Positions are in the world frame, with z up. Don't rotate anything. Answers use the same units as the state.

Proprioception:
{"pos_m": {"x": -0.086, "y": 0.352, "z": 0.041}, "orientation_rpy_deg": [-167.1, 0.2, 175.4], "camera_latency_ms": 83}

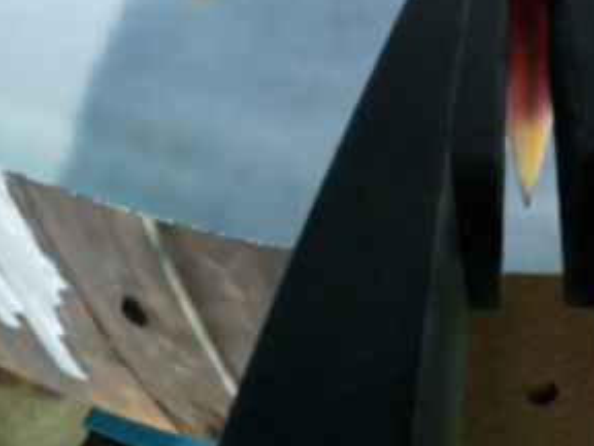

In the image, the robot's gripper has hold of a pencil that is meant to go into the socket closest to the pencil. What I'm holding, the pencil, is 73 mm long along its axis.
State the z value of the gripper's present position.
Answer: 0.041 m
